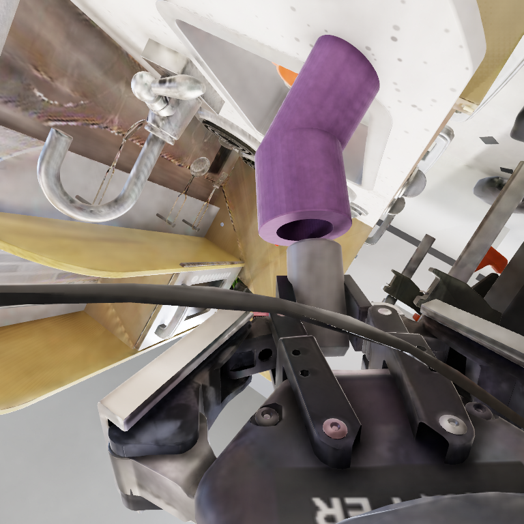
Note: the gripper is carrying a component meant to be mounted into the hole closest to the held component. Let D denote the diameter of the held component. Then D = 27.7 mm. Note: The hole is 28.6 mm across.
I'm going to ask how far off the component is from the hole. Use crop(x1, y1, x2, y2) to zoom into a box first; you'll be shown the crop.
crop(230, 210, 410, 390)
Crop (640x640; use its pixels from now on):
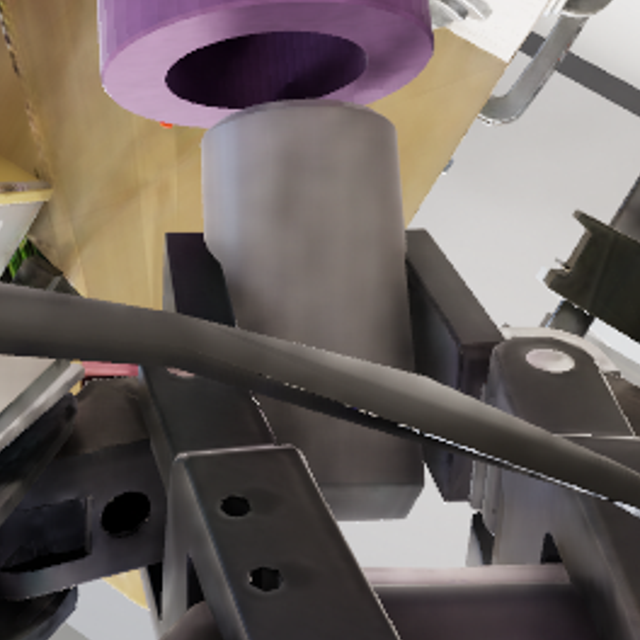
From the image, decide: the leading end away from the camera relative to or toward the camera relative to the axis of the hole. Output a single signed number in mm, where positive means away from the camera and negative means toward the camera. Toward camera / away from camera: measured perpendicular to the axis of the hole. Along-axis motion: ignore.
4.8
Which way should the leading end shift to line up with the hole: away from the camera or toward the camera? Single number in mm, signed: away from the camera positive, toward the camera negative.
-4.8
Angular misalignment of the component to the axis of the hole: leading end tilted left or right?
Right
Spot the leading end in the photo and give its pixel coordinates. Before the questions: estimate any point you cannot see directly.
[296, 126]
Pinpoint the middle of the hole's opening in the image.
[265, 73]
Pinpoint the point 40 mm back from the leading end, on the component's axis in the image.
[313, 408]
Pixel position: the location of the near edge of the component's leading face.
[294, 95]
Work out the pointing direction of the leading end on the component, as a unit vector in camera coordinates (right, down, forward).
[-0.01, -0.96, 0.26]
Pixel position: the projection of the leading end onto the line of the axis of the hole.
[269, 117]
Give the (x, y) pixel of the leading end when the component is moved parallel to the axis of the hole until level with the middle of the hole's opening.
[292, 82]
